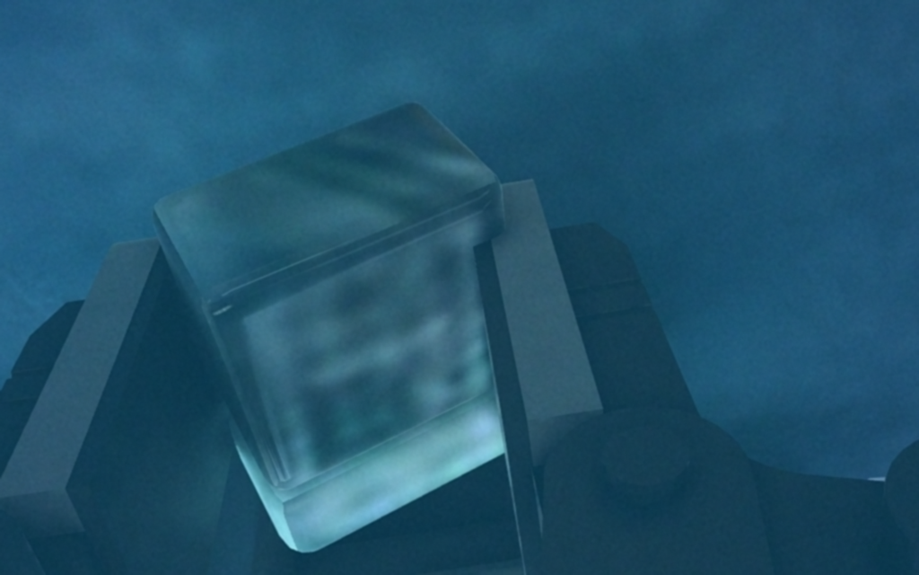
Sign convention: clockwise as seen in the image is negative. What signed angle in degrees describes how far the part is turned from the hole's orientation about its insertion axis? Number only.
23

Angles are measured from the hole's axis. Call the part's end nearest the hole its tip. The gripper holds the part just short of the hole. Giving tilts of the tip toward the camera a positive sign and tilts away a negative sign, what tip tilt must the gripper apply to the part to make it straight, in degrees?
+12°

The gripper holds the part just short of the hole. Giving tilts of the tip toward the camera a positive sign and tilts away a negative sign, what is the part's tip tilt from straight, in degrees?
-12°

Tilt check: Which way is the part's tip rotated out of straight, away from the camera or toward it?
The tip is rotated 12° away from the camera.

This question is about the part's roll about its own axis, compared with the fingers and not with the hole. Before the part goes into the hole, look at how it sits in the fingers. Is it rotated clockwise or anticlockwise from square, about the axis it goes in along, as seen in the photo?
It's rotated anticlockwise from square.

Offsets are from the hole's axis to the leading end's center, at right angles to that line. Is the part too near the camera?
Yes

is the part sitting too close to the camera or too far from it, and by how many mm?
too close to the camera, 7.8 mm

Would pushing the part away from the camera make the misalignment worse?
No
